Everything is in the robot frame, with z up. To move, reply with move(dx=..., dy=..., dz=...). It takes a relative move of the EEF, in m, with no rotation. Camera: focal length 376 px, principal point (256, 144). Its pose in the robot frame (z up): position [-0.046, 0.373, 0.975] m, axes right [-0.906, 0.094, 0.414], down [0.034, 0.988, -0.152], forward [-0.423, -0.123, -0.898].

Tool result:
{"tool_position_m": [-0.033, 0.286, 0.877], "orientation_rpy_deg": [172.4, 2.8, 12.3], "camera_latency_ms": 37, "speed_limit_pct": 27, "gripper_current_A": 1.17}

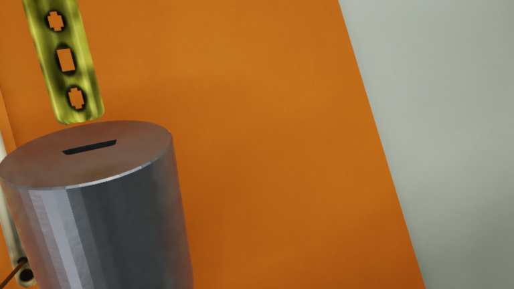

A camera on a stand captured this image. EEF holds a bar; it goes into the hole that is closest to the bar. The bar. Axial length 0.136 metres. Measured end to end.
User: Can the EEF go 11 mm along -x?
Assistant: move(dx=-0.011, dy=0.000, dz=0.000)
